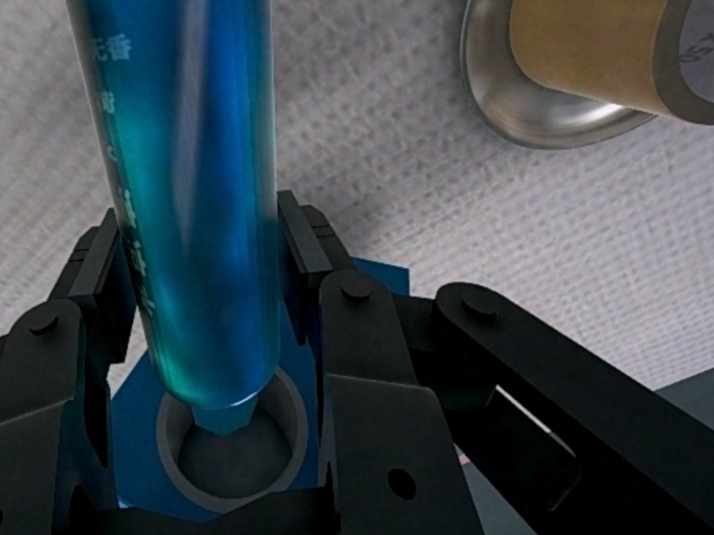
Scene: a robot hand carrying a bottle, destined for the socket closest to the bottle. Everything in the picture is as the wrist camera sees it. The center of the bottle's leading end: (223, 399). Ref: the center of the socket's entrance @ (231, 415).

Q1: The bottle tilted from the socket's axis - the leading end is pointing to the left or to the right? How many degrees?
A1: right, 1 degree

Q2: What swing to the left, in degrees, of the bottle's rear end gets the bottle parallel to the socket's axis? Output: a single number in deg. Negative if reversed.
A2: -1

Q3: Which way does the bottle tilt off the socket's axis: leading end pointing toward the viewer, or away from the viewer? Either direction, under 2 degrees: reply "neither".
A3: toward

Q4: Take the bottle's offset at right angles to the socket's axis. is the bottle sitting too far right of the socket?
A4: no

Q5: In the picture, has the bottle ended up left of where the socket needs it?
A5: Yes

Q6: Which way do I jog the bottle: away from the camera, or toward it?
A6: toward
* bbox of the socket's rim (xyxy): [165, 356, 298, 498]
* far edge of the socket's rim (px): (224, 356)
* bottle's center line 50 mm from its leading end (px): (207, 281)
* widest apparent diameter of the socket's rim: 143 px
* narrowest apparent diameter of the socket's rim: 132 px
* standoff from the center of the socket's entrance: 2.2 mm
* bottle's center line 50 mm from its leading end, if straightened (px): (212, 292)
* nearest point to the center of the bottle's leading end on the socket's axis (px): (230, 411)
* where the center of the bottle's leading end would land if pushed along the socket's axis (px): (223, 403)
